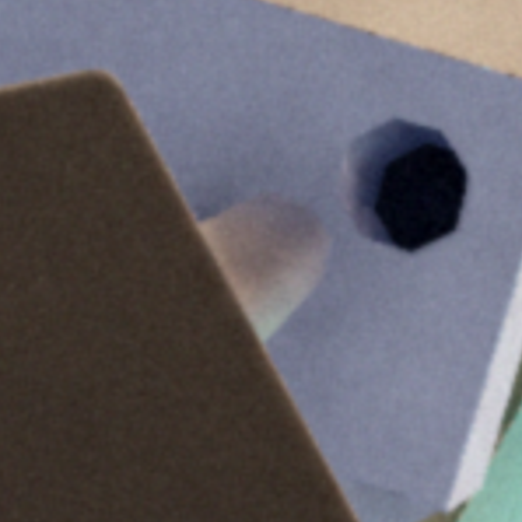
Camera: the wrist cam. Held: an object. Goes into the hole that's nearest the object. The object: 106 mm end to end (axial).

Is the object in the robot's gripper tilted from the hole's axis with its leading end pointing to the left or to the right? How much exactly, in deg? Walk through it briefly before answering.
Leading end at (276, 243)
20 mm back along its center line: (240, 264)
If it were straight, that would be at (232, 233)
The difference has a component of 8.0 px to the right
At about 21.73 px/mm, that's 8.0 / 21.73 = 0.4 mm
Its rear end leans asin(0.4 / 20) = 1° that way, so its leading end points to the left
=> 1° left
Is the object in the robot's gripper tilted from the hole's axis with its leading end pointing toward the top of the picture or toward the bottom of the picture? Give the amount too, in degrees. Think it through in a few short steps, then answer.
Leading end at (276, 243)
20 mm back along its center line: (240, 264)
If it were straight, that would be at (232, 233)
The difference has a component of 31.2 px toward the bottom of the picture
At about 21.87 px/mm, that's 31.2 / 21.87 = 1.4 mm
Its rear end leans asin(1.4 / 20) = 4° that way, so its leading end points toward the top of the picture
=> 4° up
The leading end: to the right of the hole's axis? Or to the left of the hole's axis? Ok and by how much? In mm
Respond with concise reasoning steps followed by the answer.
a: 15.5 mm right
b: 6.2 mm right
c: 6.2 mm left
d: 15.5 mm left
Leading end at (276, 243), hole at (403, 185)
Gap along the axis ≈ 4.2 mm
Pushed straight in, it lands at (284, 245)
Its miss has a component of 119.4 px to the left
Scale that way ≈ 19.26 px/mm
Offset = 119.4 / 19.26 = 6.2 mm
=> c
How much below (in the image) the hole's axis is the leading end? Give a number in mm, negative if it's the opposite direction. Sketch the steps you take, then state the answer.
Leading end at (276, 243), hole at (403, 185)
Gap along the axis ≈ 4.2 mm
Pushed straight in, it lands at (284, 245)
Its miss has a component of 59.8 px toward the bottom of the picture
Scale that way ≈ 19.32 px/mm
Offset = 59.8 / 19.32 = 3.1 mm
=> 3.1
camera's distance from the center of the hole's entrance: 20.5 cm
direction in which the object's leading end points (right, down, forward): [0.08, -0.02, 1.00]
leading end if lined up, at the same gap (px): (398, 182)
